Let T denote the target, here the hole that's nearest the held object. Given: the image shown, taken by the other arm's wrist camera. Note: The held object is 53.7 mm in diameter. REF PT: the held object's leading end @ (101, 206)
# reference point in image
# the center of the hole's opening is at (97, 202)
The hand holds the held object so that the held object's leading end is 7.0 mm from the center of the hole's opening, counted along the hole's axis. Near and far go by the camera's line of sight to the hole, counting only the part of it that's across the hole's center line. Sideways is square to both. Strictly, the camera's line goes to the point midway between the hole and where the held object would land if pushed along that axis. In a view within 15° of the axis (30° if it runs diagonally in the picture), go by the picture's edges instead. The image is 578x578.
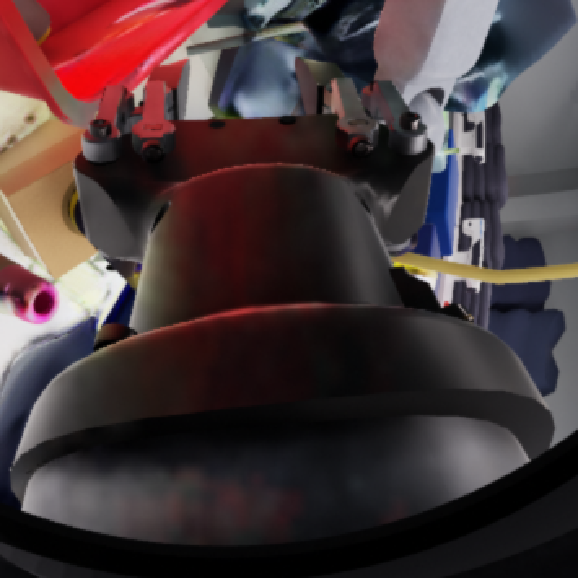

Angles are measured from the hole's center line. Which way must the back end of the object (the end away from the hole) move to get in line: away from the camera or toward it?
Away from the camera

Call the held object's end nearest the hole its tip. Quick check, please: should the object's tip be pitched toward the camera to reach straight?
Yes
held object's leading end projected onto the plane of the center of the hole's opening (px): (96, 203)

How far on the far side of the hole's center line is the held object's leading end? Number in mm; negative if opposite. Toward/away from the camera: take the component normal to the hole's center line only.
-0.2
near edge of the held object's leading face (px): (78, 187)
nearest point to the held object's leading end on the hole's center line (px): (101, 206)
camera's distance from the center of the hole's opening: 42.2 cm
